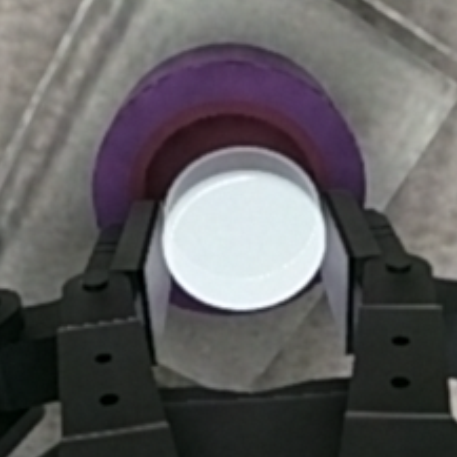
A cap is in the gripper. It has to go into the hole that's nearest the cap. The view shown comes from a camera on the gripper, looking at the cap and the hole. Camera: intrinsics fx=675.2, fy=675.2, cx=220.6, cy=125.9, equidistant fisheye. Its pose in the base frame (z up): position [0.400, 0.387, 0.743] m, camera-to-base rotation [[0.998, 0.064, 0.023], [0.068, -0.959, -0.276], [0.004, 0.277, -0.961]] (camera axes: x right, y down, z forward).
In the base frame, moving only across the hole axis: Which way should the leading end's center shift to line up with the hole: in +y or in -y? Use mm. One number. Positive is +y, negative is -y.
3.0

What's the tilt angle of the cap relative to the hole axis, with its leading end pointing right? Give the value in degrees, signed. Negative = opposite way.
0

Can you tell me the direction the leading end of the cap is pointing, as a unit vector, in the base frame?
[-0.02, 0.11, -0.99]

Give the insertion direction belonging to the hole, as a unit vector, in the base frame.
[0.00, 0.00, -1.00]

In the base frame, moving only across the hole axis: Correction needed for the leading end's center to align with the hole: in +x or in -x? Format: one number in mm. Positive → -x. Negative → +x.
3.3

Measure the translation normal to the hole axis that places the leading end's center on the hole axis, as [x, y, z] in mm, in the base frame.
[-3.3, 3.0, 0.0]

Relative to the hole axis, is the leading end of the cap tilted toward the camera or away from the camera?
Toward

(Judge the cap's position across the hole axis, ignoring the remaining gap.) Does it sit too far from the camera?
Yes.
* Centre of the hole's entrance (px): [229, 198]
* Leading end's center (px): [242, 217]
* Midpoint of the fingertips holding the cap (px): [244, 244]
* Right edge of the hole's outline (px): [317, 192]
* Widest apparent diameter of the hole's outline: 175 px
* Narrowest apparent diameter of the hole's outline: 161 px
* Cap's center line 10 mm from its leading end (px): [244, 240]
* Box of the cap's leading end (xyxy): [165, 147, 319, 280]
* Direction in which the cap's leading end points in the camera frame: [-0.01, -0.38, 0.92]
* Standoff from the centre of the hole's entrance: 4.2 mm
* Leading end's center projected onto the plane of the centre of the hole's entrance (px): [241, 211]
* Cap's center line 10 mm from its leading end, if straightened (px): [243, 235]
